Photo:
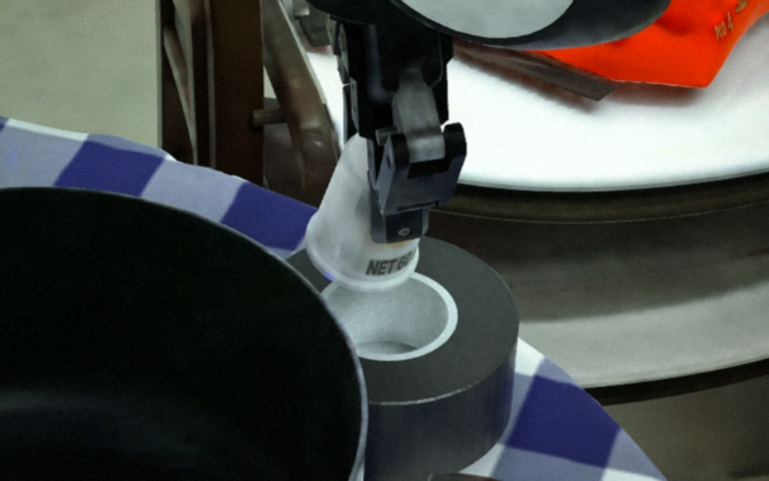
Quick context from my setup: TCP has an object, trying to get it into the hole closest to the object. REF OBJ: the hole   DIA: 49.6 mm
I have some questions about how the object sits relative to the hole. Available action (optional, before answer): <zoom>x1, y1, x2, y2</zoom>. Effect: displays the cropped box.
<zoom>200, 161, 520, 481</zoom>
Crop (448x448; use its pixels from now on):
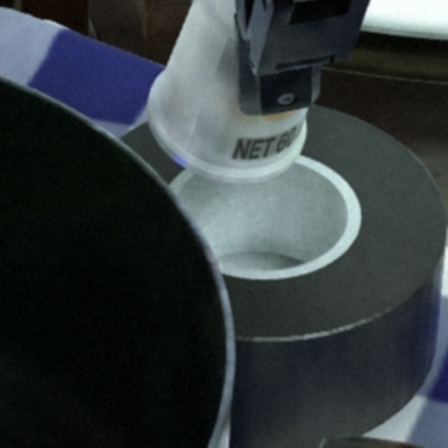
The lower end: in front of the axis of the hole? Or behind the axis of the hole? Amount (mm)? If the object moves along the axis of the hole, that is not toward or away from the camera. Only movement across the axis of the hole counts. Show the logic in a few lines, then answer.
Lower end at (225, 122), hole at (260, 212)
Gap along the axis ≈ 28.2 mm
Pushed straight in, it lands at (222, 199)
Its miss has a component of 11.5 px away from the viewer
Scale that way ≈ 2.28 px/mm
Offset = 11.5 / 2.28 = 5.0 mm
So: behind, 5.0 mm
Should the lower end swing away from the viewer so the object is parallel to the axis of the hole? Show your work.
Lower end at (225, 122)
10 mm back along its center line: (233, 99)
If it were straight, that would be at (226, 94)
The difference has a component of 3.6 px toward the viewer
At about 2.23 px/mm, that's 3.6 / 2.23 = 1.6 mm
Its upper end leans asin(1.6 / 10) = 9° that way, so its lower end points away from the viewer
So: no
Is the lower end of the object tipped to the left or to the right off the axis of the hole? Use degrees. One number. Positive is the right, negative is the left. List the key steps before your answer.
Lower end at (225, 122)
10 mm back along its center line: (233, 99)
If it were straight, that would be at (226, 94)
The difference has a component of 7.5 px to the right
At about 3.61 px/mm, that's 7.5 / 3.61 = 2.1 mm
Its upper end leans asin(2.1 / 10) = 12° that way, so its lower end points to the left
So: -12
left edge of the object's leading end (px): (145, 108)
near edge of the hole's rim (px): (259, 270)
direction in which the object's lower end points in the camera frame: [-0.23, 0.65, 0.73]
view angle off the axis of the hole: 50°
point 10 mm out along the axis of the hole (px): (261, 185)
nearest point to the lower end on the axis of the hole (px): (264, 135)
